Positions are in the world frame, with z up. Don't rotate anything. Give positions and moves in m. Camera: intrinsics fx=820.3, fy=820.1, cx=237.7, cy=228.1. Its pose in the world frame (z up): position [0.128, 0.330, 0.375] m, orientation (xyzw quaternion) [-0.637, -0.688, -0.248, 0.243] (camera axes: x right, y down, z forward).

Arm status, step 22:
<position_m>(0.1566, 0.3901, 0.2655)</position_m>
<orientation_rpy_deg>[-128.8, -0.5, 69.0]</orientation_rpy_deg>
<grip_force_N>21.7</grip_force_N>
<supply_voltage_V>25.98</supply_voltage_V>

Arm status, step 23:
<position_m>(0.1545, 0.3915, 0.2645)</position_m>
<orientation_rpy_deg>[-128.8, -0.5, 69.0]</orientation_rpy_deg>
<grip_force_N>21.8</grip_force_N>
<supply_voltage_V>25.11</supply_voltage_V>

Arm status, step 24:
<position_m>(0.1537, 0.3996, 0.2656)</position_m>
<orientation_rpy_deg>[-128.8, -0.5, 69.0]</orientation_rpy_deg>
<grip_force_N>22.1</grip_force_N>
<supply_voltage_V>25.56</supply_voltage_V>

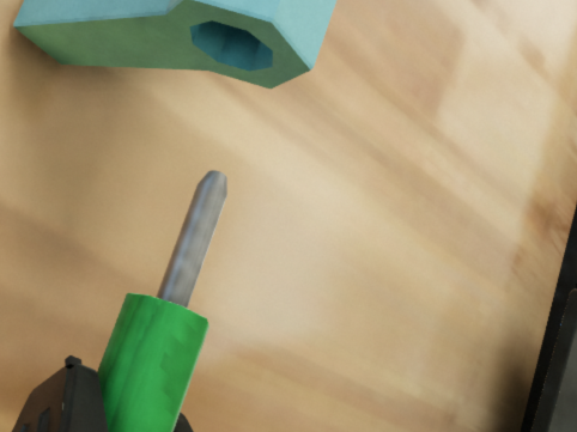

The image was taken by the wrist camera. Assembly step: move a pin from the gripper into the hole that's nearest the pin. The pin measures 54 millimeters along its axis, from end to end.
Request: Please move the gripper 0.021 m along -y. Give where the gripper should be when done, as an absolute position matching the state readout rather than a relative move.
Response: (0.1537, 0.3786, 0.2656)
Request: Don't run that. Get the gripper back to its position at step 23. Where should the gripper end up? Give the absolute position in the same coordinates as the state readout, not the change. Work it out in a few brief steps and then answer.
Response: Now at (0.1537, 0.3996, 0.2656)
Move by (0.0008, -0.0081, -0.0011)
x: 0.1537 + 0.0008 = 0.1545
y: 0.3996 - 0.0081 = 0.3915
z: 0.2656 - 0.0011 = 0.2645
Answer: (0.1545, 0.3915, 0.2645)
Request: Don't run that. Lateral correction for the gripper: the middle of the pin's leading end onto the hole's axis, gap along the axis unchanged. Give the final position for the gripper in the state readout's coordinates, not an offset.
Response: (0.1513, 0.3929, 0.2670)
